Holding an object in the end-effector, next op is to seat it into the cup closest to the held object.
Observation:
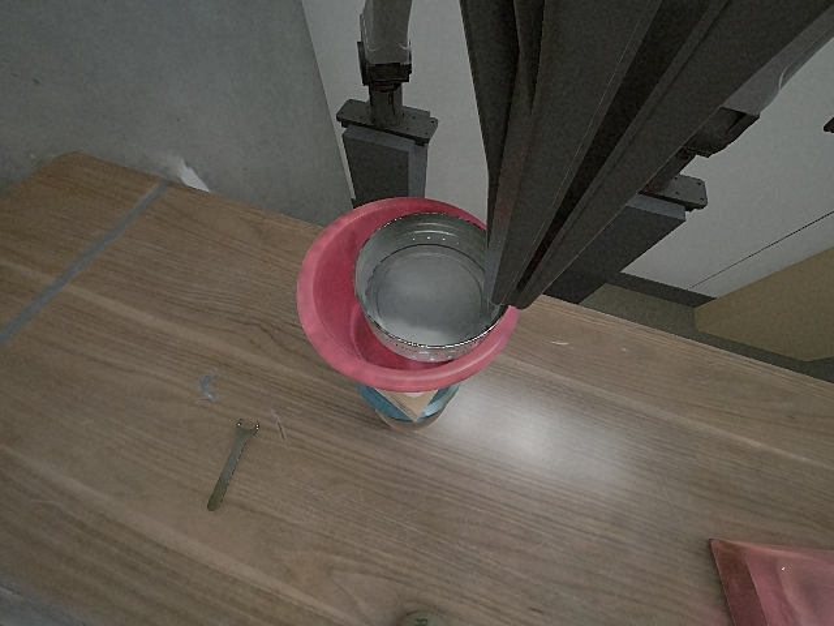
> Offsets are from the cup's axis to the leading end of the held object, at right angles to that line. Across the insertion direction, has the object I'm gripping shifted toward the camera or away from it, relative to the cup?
It has shifted toward the camera.
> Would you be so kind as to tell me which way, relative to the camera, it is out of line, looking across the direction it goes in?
Toward the camera
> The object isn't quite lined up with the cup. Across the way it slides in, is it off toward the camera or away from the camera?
toward
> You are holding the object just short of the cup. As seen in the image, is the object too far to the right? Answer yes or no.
Yes
